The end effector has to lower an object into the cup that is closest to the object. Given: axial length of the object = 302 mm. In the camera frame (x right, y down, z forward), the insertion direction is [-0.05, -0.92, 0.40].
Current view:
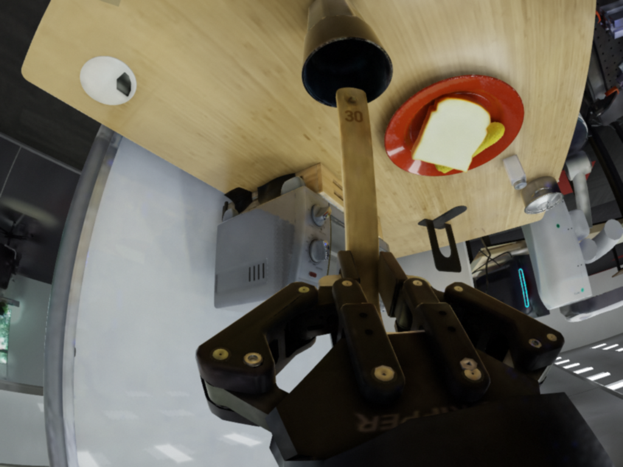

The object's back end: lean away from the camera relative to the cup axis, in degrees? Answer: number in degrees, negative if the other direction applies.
3
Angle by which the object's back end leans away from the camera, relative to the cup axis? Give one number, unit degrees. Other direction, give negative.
3
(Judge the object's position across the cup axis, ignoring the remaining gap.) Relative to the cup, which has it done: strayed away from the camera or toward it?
away
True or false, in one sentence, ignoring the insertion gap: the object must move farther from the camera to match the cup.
False, it must not move farther from the camera.
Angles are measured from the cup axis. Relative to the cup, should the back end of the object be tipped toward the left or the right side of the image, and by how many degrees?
Toward the right side, 5 degrees
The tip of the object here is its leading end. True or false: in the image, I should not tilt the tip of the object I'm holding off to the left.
False
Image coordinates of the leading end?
(349, 90)
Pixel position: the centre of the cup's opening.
(348, 76)
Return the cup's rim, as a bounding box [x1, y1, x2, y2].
[303, 39, 390, 107]
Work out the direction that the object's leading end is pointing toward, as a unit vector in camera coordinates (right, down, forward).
[0.01, -0.94, 0.33]
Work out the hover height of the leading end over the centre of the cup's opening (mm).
11 mm
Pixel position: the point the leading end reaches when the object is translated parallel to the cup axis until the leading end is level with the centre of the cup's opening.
(348, 82)
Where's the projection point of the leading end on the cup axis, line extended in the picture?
(349, 83)
